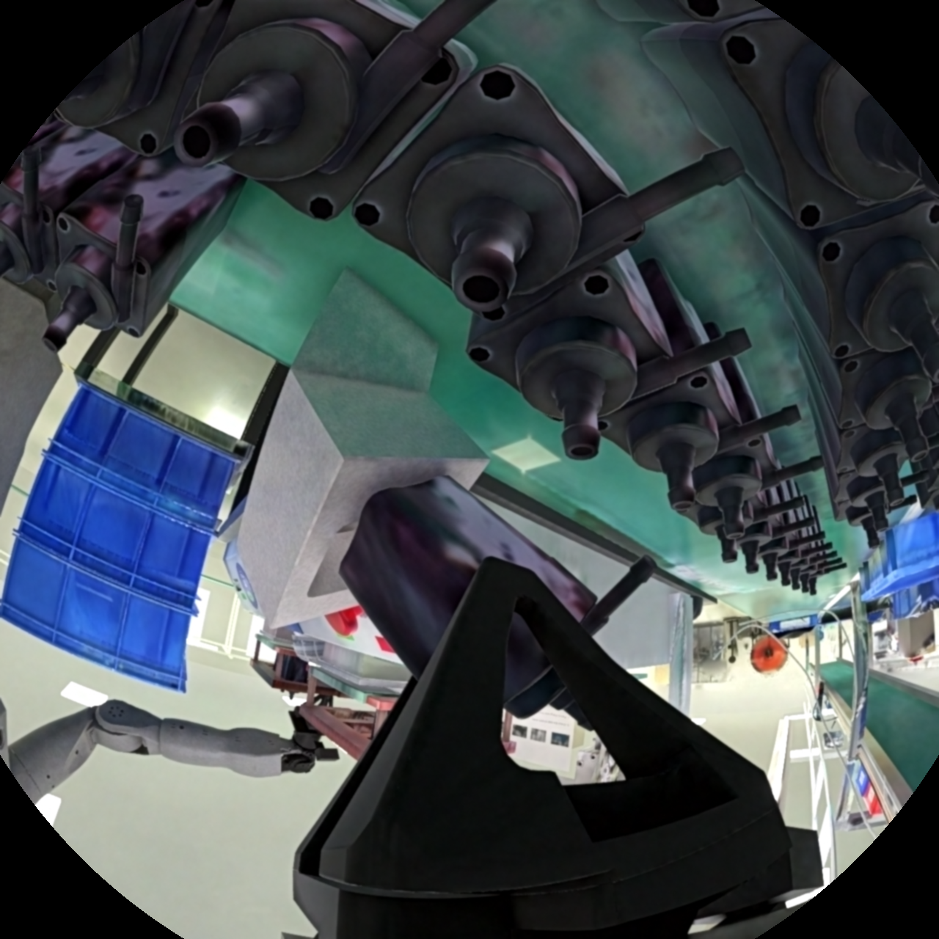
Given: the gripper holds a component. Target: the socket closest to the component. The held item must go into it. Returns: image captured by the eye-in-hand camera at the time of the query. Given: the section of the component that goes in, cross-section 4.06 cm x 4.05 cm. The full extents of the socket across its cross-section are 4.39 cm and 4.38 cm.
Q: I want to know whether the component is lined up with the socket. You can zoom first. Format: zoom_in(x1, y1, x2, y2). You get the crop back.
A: zoom_in(110, 180, 690, 760)
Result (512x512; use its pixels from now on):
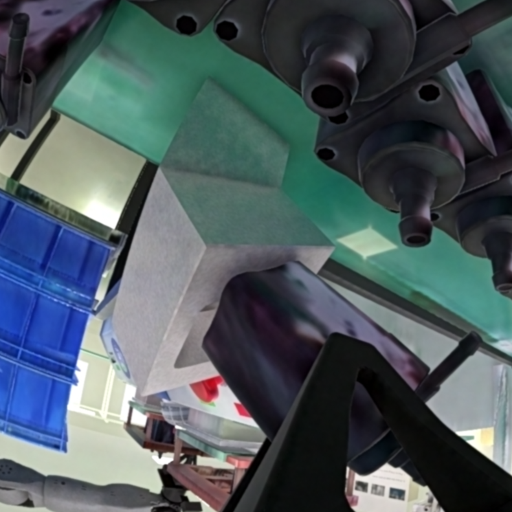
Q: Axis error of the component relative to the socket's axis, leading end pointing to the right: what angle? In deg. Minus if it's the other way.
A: -7
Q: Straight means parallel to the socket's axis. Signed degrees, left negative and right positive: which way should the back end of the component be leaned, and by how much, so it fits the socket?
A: -7°
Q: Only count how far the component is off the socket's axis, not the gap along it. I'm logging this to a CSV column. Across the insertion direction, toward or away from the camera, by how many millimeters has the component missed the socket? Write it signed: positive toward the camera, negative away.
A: 19.3
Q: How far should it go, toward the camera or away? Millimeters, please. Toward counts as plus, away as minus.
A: -19.3 mm
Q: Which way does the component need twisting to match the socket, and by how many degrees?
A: Clockwise, 3°
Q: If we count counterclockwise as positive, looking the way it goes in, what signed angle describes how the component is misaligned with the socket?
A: 3°
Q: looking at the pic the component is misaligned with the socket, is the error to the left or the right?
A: to the right
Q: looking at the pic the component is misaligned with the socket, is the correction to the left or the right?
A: to the left
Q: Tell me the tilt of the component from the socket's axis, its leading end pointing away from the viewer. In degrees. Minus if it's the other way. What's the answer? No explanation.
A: -2
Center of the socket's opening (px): [228, 332]
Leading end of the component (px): [250, 303]
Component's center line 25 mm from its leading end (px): [295, 351]
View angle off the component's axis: 66 degrees
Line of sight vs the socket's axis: 65 degrees
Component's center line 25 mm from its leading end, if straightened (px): [288, 356]
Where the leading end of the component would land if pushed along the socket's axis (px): [244, 295]
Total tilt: 7 degrees
